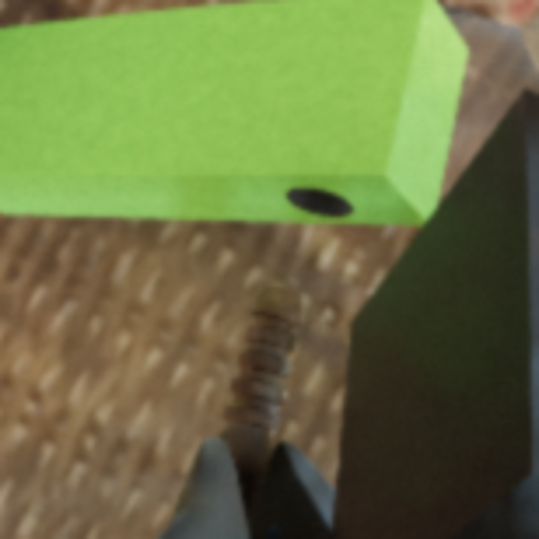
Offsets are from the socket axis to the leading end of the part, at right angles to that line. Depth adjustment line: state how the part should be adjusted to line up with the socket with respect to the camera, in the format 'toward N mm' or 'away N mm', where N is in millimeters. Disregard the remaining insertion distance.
toward 9 mm
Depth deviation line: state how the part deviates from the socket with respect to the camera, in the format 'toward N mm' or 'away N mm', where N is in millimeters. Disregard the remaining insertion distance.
away 9 mm
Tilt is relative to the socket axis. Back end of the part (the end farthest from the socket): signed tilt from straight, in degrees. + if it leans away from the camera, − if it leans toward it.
5°
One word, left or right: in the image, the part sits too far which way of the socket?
left
